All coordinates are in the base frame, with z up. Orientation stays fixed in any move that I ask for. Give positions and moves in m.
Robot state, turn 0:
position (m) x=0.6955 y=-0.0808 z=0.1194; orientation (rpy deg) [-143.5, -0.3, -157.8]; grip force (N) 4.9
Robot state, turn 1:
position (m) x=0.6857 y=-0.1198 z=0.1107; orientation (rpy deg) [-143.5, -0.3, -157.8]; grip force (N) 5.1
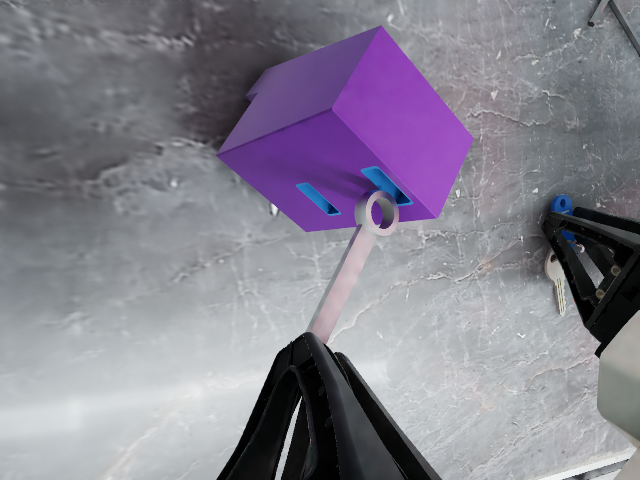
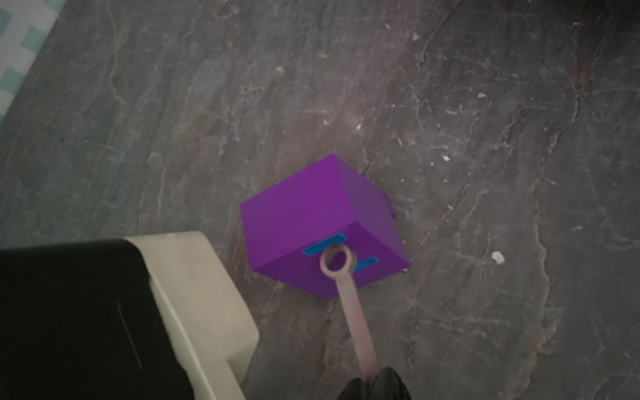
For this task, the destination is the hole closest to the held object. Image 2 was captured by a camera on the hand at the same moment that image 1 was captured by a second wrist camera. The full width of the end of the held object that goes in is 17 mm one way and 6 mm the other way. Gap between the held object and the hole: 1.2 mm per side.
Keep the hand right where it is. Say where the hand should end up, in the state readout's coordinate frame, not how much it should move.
x=0.6857 y=-0.1198 z=0.1107
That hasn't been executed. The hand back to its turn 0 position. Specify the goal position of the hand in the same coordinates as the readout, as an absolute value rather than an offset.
x=0.6955 y=-0.0808 z=0.1194
